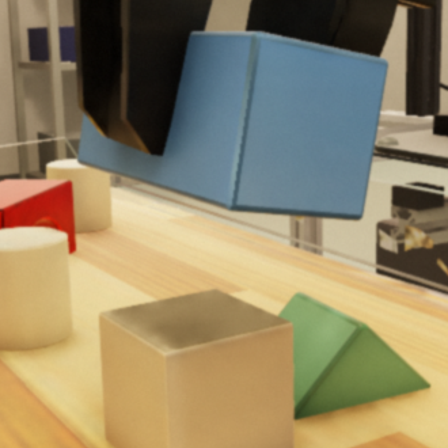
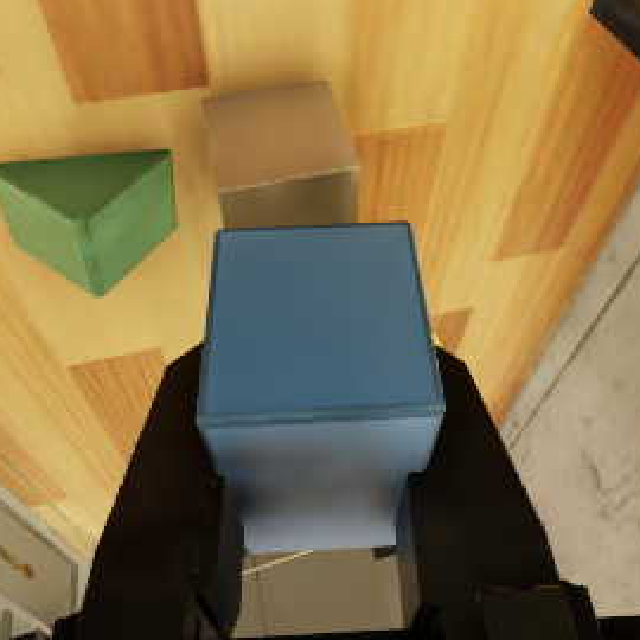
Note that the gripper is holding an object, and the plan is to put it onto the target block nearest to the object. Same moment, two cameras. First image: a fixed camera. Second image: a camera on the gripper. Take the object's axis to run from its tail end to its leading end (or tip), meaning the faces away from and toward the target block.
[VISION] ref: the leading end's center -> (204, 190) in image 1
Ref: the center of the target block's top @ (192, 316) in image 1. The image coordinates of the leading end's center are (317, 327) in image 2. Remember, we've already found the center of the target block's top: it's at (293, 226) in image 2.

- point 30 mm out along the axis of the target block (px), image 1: (188, 171)
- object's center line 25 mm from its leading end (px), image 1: (223, 61)
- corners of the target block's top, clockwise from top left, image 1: (95, 311), (215, 286), (296, 321), (164, 353)
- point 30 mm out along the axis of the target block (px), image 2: (327, 353)
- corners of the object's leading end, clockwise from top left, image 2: (213, 225), (412, 217), (385, 394), (252, 401)
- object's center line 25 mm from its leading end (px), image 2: (323, 475)
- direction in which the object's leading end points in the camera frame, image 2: [-0.05, -0.72, 0.69]
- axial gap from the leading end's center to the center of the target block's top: 26.7 mm
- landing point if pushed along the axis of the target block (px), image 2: (287, 214)
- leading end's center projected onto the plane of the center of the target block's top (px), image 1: (208, 320)
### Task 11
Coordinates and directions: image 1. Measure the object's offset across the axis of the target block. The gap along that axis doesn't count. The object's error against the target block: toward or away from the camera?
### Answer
Toward
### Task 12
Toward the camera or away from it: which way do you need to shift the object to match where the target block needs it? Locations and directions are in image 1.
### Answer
Away
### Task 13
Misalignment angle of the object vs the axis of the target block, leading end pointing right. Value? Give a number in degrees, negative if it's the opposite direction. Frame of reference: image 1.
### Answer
-10
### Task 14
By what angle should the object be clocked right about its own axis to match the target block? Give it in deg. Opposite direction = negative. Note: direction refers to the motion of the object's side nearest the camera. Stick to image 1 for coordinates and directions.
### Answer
-1
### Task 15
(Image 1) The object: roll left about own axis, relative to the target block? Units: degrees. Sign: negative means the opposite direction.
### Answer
-1
